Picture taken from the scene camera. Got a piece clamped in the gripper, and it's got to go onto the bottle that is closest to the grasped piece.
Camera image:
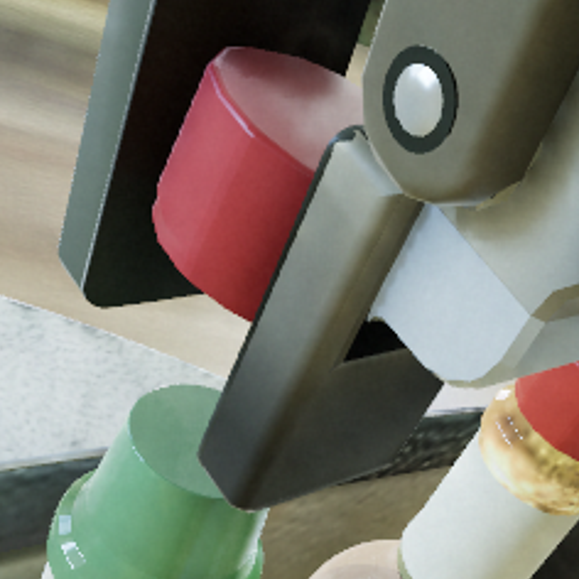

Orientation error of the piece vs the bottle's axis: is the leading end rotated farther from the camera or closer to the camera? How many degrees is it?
closer, 2 deg
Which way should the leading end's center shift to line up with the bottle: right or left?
right
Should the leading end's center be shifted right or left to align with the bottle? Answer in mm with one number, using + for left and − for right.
-1.3
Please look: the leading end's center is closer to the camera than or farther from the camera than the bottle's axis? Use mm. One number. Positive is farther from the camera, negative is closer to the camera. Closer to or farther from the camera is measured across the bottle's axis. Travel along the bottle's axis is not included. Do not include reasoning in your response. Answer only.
-1.4
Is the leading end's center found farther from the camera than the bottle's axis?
no
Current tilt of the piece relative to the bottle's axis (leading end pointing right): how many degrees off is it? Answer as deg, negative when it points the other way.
-4
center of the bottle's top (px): (208, 439)
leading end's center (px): (273, 262)
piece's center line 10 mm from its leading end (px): (321, 173)
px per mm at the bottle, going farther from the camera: 6.1
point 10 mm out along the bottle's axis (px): (238, 374)
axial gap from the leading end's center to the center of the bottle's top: 25.1 mm
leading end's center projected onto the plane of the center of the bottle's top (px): (194, 442)
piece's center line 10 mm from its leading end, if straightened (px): (313, 171)
